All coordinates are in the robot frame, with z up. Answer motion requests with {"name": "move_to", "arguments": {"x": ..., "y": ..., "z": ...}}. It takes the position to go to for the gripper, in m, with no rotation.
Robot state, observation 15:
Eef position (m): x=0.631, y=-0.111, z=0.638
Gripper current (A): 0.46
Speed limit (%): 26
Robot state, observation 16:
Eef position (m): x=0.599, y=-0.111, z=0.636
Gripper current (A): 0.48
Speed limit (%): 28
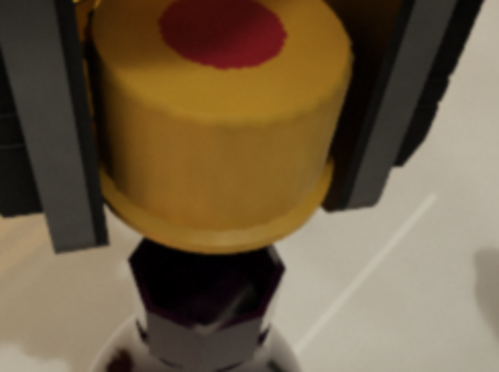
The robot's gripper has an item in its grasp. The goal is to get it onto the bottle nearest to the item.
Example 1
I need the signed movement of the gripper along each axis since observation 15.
x=-0.032, y=0.000, z=-0.002
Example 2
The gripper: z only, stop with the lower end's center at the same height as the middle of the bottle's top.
{"name": "move_to", "arguments": {"x": 0.599, "y": -0.111, "z": 0.613}}
